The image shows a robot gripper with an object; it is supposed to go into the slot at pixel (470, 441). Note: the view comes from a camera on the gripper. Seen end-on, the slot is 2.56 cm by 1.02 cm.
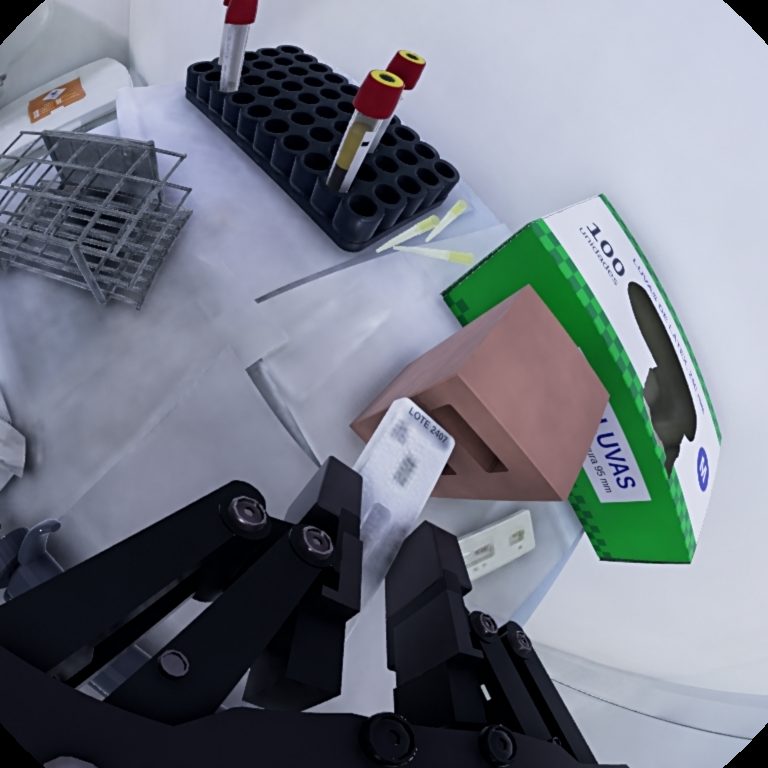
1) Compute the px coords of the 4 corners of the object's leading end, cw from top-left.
(395, 397), (405, 394), (457, 440), (446, 441)
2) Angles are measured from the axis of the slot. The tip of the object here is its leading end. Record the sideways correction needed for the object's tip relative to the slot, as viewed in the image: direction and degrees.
Right, 10°
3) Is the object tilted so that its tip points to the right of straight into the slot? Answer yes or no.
no
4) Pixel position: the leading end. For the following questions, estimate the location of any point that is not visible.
(427, 419)
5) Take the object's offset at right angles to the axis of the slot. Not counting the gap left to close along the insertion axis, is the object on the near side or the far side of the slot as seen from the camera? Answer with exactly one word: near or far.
near
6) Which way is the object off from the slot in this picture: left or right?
left
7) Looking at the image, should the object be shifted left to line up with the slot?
No
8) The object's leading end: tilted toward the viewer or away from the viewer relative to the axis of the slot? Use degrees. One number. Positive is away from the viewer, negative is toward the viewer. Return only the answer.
-1
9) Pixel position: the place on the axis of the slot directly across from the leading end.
(463, 450)
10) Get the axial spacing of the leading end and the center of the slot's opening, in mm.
3.5 mm
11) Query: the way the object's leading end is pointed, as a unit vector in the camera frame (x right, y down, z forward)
[0.48, -0.74, 0.46]
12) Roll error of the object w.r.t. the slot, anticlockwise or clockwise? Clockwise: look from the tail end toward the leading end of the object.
clockwise
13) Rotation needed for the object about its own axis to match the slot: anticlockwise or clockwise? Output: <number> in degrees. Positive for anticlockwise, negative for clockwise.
7
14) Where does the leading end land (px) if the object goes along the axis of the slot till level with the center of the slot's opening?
(434, 410)
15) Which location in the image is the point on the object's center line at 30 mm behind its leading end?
(370, 520)
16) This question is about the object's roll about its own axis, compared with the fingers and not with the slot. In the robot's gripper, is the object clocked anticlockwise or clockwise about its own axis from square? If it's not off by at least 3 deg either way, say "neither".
clockwise
